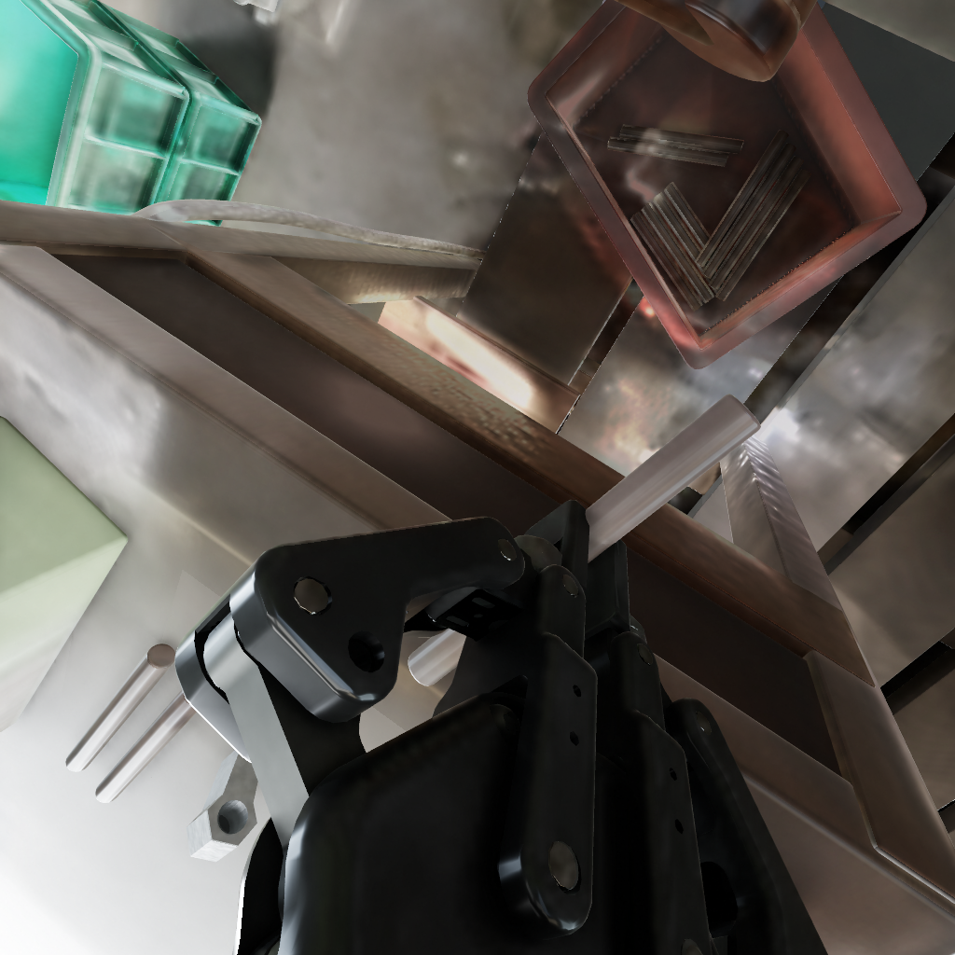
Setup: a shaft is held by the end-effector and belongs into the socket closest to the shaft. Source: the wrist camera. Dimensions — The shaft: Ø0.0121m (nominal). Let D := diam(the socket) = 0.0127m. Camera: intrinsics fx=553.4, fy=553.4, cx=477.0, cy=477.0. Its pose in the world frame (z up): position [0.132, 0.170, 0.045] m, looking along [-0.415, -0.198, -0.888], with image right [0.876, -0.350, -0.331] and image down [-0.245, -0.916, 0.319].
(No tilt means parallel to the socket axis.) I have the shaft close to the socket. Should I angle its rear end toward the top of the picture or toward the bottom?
Bottom
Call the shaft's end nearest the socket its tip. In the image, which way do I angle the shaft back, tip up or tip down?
Tip up
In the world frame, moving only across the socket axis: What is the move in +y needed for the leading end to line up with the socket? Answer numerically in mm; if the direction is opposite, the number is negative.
1.7
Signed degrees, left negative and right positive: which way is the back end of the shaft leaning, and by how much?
+5°
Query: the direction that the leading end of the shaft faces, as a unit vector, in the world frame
[-0.90, -0.41, 0.15]
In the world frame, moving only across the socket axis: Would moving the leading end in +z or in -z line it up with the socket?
+z
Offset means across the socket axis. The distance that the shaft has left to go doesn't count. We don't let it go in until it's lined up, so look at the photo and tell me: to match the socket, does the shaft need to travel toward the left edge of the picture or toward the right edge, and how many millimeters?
Toward the left edge, 5.0 mm
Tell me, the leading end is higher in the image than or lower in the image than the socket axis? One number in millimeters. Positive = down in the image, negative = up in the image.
-6.2
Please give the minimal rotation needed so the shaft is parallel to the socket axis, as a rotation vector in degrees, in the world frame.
[4, -8, 1]
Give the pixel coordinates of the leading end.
(420, 670)
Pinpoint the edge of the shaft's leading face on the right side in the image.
(434, 677)
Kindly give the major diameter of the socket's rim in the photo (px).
35 px
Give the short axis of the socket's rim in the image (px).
30 px
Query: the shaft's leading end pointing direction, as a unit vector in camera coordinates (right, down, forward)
[-0.70, 0.64, 0.32]
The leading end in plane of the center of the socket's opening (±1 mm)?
No
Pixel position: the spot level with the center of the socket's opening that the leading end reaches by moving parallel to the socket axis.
(248, 804)
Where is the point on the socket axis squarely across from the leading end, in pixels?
(406, 681)
